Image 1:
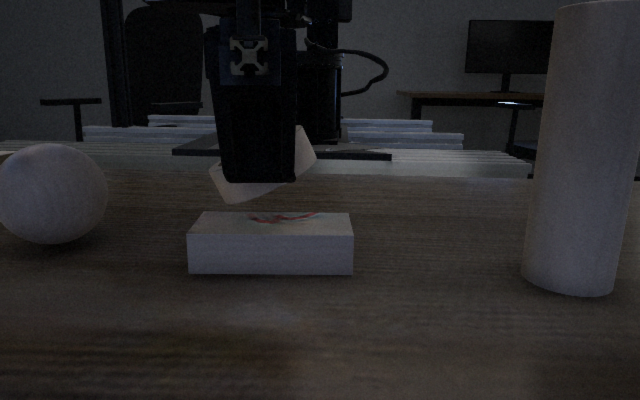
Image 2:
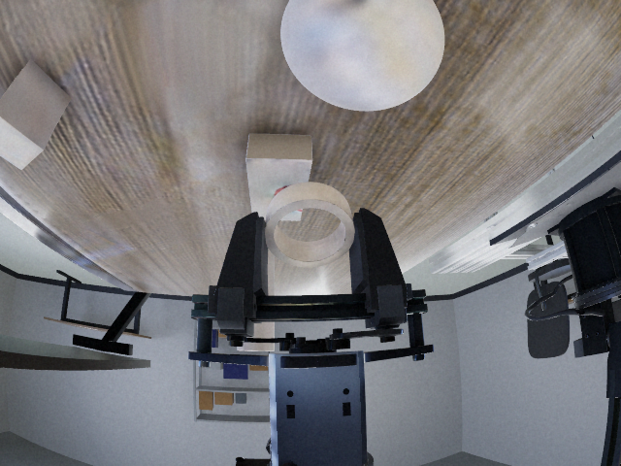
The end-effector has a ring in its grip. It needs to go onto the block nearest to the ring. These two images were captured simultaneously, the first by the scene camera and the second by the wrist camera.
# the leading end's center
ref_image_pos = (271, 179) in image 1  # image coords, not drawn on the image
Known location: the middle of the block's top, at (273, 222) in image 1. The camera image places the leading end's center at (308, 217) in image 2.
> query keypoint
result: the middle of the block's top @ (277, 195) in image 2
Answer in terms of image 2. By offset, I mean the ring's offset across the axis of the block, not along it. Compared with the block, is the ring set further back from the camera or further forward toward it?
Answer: Further forward

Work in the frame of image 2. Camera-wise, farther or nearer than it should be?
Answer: Nearer

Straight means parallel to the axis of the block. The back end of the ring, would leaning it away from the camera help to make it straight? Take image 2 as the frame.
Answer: Yes

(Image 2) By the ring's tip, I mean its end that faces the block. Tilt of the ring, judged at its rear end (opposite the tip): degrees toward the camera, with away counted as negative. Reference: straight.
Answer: 25°
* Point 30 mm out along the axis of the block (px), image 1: (272, 143)
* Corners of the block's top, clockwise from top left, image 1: (203, 210), (348, 212), (355, 235), (184, 233)
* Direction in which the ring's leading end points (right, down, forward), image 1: [0.41, 0.87, 0.27]
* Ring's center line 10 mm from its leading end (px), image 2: (309, 230)
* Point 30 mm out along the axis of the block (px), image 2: (276, 250)
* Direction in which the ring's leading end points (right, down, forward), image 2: [-0.04, -0.66, 0.75]
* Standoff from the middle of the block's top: 13.2 mm
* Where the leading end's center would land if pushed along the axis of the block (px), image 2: (308, 194)
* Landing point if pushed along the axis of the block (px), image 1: (271, 211)

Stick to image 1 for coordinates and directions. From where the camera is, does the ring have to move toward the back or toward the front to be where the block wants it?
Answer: front
